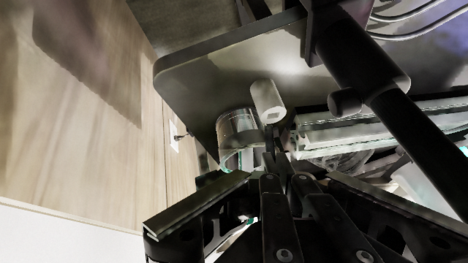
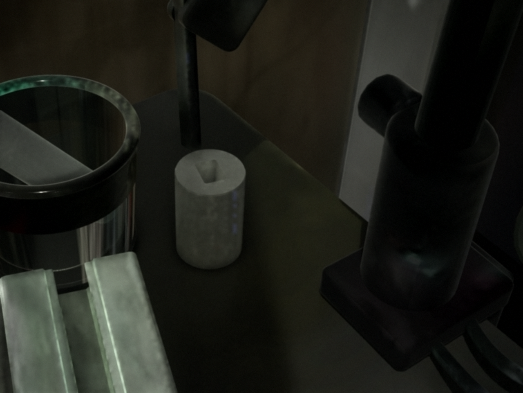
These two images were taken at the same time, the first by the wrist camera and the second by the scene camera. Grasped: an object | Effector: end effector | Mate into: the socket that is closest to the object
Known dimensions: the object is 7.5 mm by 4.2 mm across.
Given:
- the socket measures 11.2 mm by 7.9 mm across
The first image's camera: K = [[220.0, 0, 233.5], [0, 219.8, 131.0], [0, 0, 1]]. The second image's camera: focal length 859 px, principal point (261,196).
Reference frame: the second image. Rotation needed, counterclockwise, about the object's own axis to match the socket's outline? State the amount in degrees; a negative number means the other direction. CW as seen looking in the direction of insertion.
-13
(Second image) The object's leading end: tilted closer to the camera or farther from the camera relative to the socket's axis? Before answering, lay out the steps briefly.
Leading end at (191,147)
50 mm back along its center line: (183,4)
If it were straight, that would be at (190,20)
The difference has a component of 19.5 px farther from the camera
At about 1.67 px/mm, that's 19.5 / 1.67 = 11.7 mm
Its back end leans asin(11.7 / 50) = 14° that way, so its leading end points closer to the camera
=> Closer
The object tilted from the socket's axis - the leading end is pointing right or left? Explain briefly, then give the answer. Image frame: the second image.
Leading end at (191,147)
50 mm back along its center line: (183,4)
If it were straight, that would be at (190,20)
The difference has a component of 8.4 px left
At about 3.23 px/mm, that's 8.4 / 3.23 = 2.6 mm
Its back end leans asin(2.6 / 50) = 3° that way, so its leading end points right
=> Right
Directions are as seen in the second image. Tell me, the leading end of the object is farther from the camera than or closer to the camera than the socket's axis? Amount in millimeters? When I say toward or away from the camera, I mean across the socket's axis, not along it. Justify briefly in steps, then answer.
The second image: leading end at (191,147), socket at (210,171)
The first image: leading end at (268,126), socket at (273,115)
Let g be the gap along the axis, d the offset away from the second image's camera, and s the offset to the right in the second image
s ≈ -6.6 mm
In the second image it looks 8.1 mm out along the axis: 0.76 g + 0.65 d + 0.01 s = 8.1
In the first image it looks 7.2 mm out along the axis: 0.83 g - 0.37 d - 0.41 s = 7.2
Solving: g = 7.2 mm, d = 4.1 mm
=> Farther, 4.1 mm
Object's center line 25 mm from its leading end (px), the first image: (270,150)
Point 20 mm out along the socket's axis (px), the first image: (280,133)
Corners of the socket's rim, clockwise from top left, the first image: (268,113), (280,112), (278,117), (266,119)
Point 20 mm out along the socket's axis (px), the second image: (211,125)
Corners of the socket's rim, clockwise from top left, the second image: (194,163), (215,159), (226,179), (204,184)
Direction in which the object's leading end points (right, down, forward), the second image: [0.01, 0.87, 0.48]
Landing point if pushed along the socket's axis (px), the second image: (191,163)
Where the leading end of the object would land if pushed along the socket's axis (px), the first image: (266,119)
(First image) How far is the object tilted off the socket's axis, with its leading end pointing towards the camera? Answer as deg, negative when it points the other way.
-7
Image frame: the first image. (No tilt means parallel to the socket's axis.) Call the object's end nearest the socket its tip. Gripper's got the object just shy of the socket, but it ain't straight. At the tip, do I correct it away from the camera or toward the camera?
Toward
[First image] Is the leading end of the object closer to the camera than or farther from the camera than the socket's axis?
Farther
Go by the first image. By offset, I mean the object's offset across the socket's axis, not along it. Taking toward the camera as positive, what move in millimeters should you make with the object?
2.3 mm
